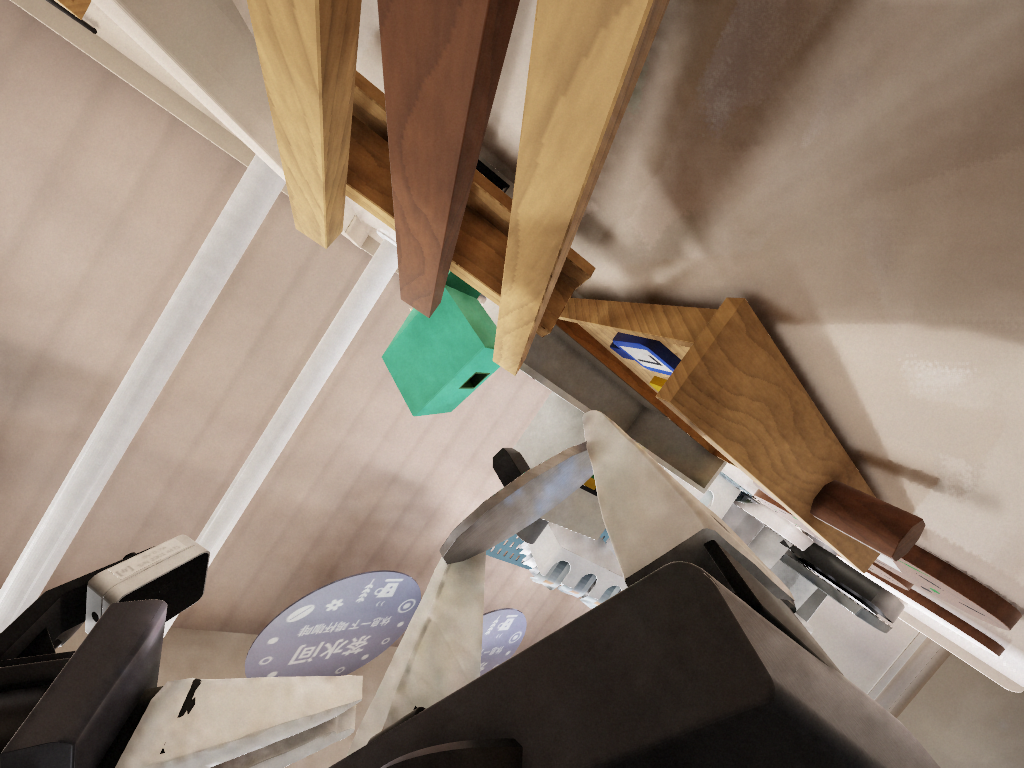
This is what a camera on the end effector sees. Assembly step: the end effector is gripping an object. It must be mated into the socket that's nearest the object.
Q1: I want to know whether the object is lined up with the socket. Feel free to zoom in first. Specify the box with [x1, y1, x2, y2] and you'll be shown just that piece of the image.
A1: [370, 290, 580, 500]
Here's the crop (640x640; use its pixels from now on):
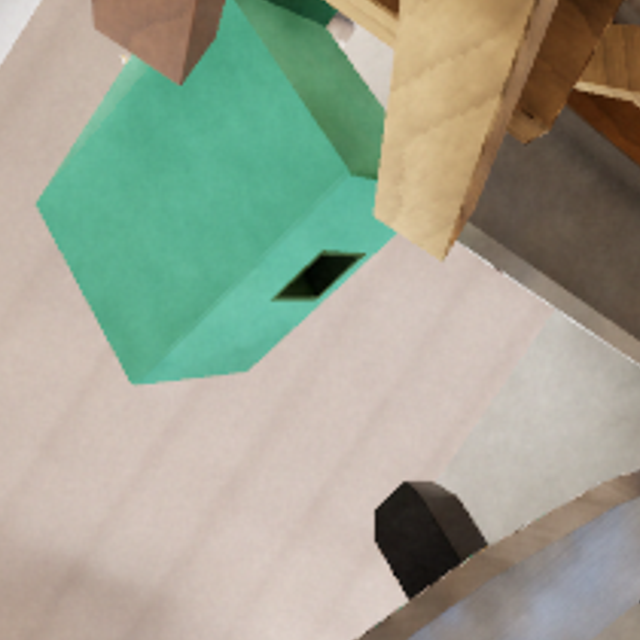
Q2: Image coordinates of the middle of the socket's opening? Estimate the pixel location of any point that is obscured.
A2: (319, 276)
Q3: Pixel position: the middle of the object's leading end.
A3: (402, 494)
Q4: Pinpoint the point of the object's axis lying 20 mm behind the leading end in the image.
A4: (477, 616)
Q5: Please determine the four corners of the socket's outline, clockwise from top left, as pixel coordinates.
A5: (276, 297), (321, 254), (360, 256), (316, 297)
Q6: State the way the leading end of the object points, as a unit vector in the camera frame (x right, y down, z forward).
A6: [-0.51, -0.70, 0.50]
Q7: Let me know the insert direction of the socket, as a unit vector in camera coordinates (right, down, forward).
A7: [-0.54, -0.79, 0.29]
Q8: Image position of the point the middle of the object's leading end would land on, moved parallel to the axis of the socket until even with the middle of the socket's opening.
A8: (282, 299)
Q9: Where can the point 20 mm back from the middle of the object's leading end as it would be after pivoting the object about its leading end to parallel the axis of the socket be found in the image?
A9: (478, 619)
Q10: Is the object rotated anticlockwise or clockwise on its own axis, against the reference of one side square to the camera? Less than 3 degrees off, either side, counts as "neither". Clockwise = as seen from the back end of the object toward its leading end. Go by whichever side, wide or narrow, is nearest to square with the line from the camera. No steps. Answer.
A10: Anticlockwise
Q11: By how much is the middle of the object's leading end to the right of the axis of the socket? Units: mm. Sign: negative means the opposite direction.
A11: -6.6
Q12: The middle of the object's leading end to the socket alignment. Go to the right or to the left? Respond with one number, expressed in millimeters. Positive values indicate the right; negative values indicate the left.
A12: 6.6
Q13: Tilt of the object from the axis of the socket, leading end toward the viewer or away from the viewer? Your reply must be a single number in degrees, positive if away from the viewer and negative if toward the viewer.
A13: 13
